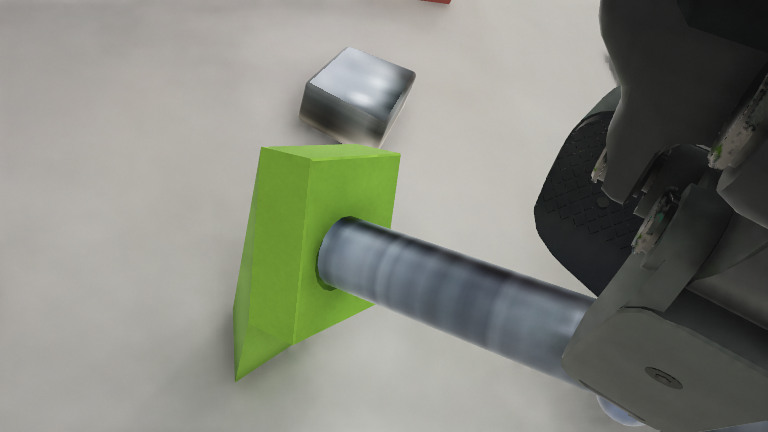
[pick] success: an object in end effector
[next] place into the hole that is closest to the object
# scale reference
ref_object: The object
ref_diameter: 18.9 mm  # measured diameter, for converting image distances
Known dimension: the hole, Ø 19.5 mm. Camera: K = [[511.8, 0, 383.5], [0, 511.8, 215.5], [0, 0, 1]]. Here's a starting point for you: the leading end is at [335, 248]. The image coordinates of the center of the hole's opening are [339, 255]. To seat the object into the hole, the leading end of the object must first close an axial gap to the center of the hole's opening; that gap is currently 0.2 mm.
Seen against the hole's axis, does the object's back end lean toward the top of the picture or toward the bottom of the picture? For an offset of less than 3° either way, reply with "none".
none
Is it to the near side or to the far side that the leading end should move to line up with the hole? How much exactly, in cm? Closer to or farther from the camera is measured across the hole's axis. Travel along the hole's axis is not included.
0.30 cm to the far side
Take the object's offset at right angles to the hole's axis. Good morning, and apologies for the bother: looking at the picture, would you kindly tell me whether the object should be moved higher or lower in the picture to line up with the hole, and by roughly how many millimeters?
Lower, by 1.6 mm
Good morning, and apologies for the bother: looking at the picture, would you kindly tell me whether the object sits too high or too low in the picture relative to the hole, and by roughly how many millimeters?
Too high, by 1.6 mm
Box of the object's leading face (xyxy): [313, 216, 355, 280]
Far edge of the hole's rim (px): [357, 262]
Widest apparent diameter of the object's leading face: 66 px
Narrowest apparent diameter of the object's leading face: 37 px
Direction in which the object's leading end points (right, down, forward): [-0.82, -0.26, 0.51]
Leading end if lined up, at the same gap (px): [339, 256]
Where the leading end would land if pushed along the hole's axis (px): [335, 248]
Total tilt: 1°
